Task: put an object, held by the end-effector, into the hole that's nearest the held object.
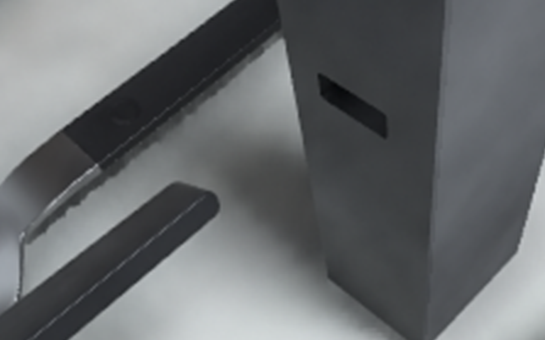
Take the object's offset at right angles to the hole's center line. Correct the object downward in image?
Yes
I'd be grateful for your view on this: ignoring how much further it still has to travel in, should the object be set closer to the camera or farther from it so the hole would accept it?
closer
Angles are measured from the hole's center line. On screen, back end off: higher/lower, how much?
Higher, 3°
